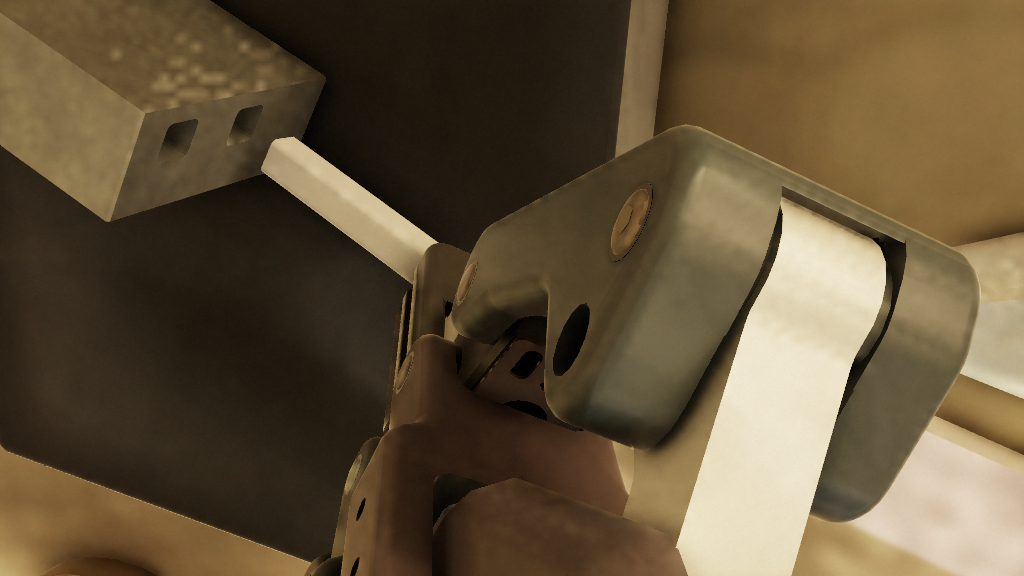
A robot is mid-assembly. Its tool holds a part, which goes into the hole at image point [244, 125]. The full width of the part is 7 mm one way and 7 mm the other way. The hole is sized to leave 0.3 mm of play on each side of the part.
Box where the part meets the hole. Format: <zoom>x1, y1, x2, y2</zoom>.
<zoom>180, 40, 440, 300</zoom>
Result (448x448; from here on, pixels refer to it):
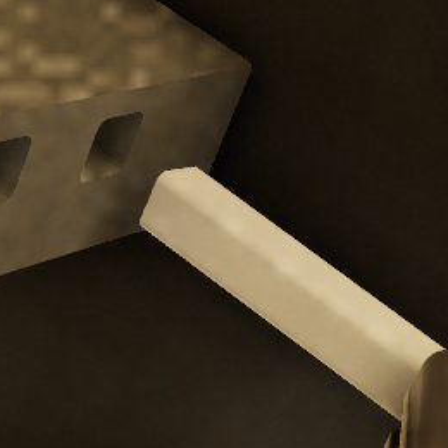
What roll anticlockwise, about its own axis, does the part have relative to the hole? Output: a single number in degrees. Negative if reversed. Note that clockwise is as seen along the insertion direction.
-1
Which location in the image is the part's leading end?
(169, 196)
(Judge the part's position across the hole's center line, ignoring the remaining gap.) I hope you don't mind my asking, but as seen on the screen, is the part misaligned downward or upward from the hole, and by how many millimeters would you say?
Downward, 1 mm
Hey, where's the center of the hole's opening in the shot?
(111, 146)
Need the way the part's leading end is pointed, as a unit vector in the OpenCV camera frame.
[-0.78, -0.57, 0.24]
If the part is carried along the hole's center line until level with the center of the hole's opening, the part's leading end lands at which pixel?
(129, 169)
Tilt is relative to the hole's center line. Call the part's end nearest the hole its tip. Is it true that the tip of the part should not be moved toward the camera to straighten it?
No
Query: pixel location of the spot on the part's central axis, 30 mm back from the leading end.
(381, 353)
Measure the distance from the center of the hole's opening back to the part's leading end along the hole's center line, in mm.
5 mm
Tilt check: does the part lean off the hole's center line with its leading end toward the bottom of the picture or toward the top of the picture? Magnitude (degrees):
up, 2°
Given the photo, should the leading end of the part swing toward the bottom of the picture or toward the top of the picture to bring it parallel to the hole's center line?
down
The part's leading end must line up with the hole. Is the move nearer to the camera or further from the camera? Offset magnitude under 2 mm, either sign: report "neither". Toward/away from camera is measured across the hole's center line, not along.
nearer
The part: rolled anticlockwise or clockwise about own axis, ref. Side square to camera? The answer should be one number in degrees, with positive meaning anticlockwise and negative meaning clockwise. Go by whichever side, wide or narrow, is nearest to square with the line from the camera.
27
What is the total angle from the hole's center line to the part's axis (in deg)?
5°
